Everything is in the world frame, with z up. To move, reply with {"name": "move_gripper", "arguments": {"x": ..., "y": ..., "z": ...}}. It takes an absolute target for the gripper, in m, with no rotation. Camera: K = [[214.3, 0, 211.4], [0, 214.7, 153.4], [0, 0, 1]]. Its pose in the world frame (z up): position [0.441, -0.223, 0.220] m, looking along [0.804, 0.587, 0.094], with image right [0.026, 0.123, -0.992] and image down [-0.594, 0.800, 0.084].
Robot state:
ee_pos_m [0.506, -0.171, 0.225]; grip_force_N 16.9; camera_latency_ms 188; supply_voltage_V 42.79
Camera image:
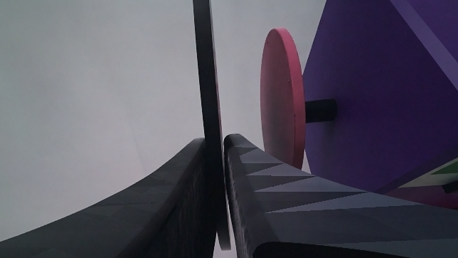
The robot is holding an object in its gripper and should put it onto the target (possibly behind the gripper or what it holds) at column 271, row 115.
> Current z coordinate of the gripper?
0.225 m
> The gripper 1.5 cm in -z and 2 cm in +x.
{"name": "move_gripper", "arguments": {"x": 0.526, "y": -0.171, "z": 0.210}}
